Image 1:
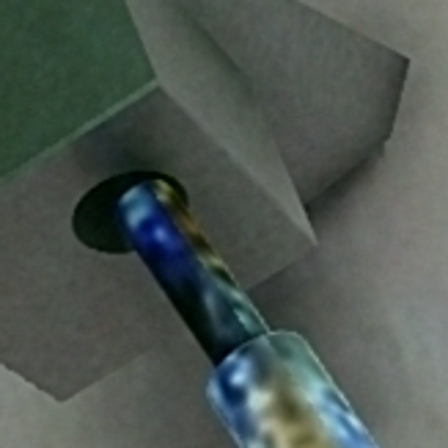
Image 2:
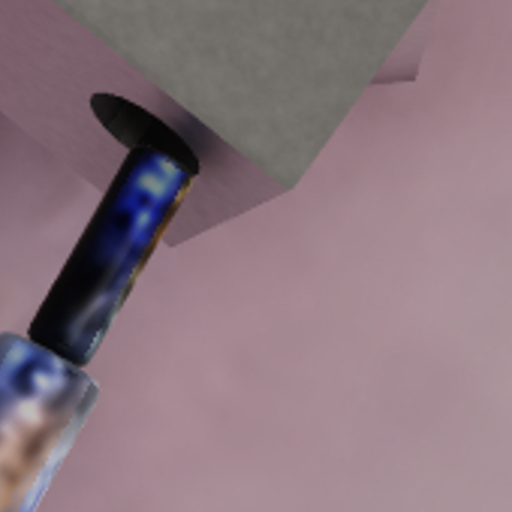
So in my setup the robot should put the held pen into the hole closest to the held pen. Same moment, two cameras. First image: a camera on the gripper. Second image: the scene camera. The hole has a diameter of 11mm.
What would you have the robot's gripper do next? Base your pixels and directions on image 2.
Tilt the held pen's back end 6° to the left and 14° toward the viewer, pivoting on its leading end. Shift the held pen 2.6 mm to the left and 2.2 mm away from the viewer. Then guide it straight in.
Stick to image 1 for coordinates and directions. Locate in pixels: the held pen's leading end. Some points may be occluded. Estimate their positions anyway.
(138, 197)
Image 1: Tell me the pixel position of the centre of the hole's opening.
(130, 213)
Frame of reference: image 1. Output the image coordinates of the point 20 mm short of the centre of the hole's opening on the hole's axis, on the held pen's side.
(197, 385)
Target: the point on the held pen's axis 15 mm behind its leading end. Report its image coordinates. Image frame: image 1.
(226, 325)
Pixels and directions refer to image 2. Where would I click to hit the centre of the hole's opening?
(144, 135)
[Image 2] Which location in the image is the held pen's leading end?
(167, 156)
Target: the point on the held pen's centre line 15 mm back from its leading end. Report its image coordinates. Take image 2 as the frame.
(78, 312)
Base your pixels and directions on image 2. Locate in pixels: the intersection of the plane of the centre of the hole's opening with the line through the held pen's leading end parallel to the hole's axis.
(174, 146)
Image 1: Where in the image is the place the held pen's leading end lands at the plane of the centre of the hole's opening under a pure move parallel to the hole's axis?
(135, 187)
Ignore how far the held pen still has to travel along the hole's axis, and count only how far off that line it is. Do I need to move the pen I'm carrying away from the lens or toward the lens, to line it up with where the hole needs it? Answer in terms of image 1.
I need to move it away from the lens.
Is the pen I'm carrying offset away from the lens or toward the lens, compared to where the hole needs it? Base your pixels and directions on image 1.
It's offset toward the lens.
